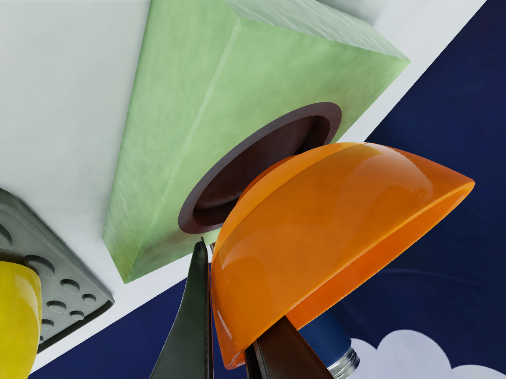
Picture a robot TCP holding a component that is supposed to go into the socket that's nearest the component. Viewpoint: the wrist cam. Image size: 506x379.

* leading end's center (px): (277, 193)
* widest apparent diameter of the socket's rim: 168 px
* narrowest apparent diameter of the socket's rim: 53 px
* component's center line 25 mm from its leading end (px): (307, 230)
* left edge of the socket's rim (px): (201, 225)
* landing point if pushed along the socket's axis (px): (266, 178)
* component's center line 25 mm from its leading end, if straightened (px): (308, 232)
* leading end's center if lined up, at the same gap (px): (275, 192)
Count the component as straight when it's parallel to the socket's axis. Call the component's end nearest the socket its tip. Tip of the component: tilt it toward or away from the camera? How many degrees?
Toward, 12°
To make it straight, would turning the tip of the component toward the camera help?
Yes
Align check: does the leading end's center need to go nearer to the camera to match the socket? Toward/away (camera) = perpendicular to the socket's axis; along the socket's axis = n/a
yes
